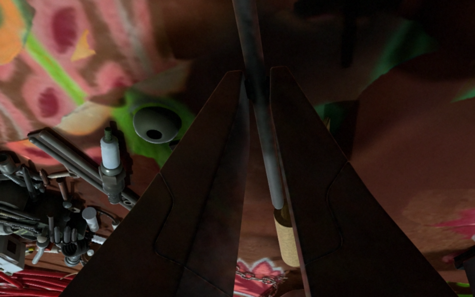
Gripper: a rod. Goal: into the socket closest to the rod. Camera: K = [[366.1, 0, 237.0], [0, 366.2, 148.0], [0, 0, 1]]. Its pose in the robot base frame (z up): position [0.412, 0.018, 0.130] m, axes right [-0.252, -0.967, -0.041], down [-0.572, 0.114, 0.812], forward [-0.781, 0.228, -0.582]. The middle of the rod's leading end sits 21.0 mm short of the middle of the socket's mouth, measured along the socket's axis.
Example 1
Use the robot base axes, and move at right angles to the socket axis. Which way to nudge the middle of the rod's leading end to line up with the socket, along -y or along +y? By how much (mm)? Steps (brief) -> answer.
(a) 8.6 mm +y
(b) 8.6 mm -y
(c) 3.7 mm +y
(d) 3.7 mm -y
Move right ≈ 4.4 mm, along [-0.09, -0.99, -0.09]
Move farther from the camera ≈ 7.3 mm, along [0.01, 0.09, -1.00]
y: 4.4 × -0.99 + 7.3 × 0.09 = -3.7 mm
Answer: d
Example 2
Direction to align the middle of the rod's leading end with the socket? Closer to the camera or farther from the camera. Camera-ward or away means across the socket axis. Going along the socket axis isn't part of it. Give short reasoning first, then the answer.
Leading end at [278, 206], socket at [290, 212]
Gap along the axis ≈ 21.0 mm
Pushed straight in, it lands at [282, 228]
Its miss has a component of 15.1 px closer to the camera
Scale that way ≈ 2.07 px/mm
Offset = 15.1 / 2.07 = 7.3 mm
Answer: farther
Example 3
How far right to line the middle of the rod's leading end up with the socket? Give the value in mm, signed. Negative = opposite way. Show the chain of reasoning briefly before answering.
Leading end at [278, 206], socket at [290, 212]
Gap along the axis ≈ 21.0 mm
Pushed straight in, it lands at [282, 228]
Its miss has a component of 9.8 px left
Scale that way ≈ 2.24 px/mm
Offset = 9.8 / 2.24 = 4.4 mm
Answer: +4.4
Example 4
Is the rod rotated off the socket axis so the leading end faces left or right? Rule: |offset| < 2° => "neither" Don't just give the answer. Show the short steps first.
Leading end at [278, 206]
50 mm back along its center line: [265, 129]
If it were straight, that would be at [266, 128]
The difference has a component of 0.6 px left
At about 3.47 px/mm, that's 0.6 / 3.47 = 0.2 mm
Its back end leans asin(0.2 / 50) = 0° that way
Answer: neither
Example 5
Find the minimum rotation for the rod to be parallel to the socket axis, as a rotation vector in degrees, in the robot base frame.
[0, 0, 0]
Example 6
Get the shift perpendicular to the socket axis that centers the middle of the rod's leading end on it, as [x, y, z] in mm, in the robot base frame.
[-0.3, -3.7, -7.7]
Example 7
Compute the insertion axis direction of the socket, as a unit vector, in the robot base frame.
[-1.00, 0.09, 0.00]
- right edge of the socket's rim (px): [299, 211]
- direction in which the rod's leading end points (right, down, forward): [0.17, 0.57, 0.80]
